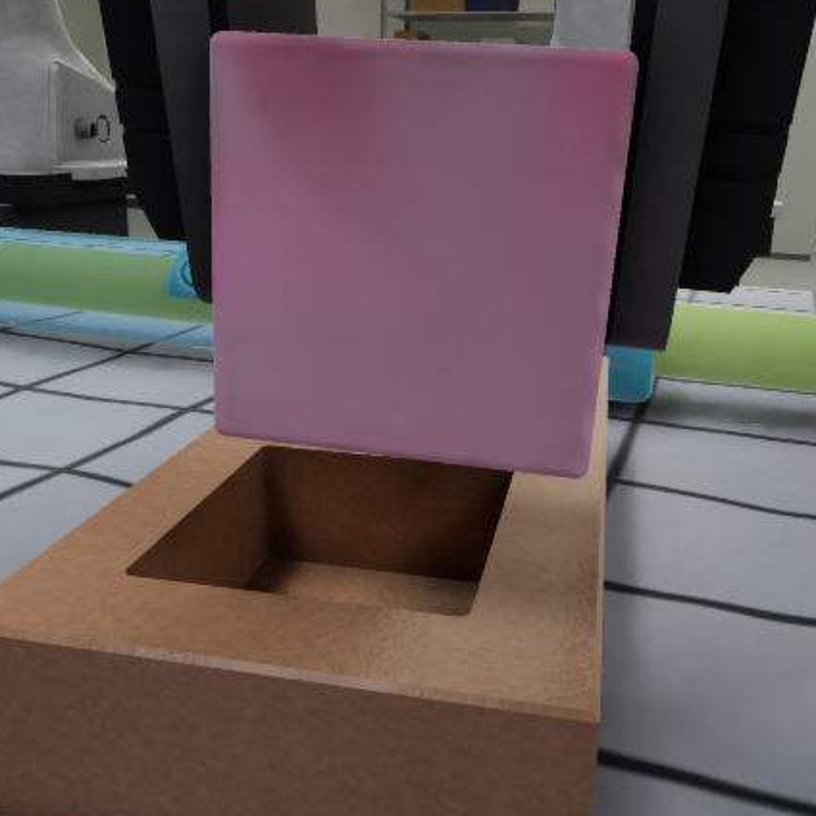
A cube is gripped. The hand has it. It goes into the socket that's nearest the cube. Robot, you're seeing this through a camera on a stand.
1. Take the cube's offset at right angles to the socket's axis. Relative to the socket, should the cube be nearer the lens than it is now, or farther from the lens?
Farther
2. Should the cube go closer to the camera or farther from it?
Farther
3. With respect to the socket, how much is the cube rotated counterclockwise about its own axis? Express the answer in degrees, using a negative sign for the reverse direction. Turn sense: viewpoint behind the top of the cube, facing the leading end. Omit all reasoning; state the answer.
1
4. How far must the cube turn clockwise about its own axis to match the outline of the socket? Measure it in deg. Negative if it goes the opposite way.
1
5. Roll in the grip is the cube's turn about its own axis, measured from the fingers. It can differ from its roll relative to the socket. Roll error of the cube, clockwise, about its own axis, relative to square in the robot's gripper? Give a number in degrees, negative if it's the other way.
0
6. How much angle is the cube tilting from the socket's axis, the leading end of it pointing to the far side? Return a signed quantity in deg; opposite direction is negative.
2
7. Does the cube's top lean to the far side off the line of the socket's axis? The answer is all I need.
No
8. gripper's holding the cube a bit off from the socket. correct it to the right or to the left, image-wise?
to the left
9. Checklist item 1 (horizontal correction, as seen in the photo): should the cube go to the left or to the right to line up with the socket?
Left
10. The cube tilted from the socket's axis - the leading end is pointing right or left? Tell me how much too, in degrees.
1 deg left
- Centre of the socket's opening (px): [346, 514]
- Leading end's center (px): [432, 394]
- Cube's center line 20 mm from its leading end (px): [442, 204]
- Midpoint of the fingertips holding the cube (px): [443, 234]
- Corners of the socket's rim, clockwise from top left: [120, 574], [264, 444], [514, 469], [470, 619]
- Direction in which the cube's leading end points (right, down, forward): [-0.06, 0.96, 0.28]
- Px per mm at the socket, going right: 8.6
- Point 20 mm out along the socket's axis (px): [346, 349]
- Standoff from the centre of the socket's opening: 17.1 mm
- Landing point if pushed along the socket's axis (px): [428, 542]
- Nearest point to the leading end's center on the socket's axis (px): [346, 374]
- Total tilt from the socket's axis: 3 deg
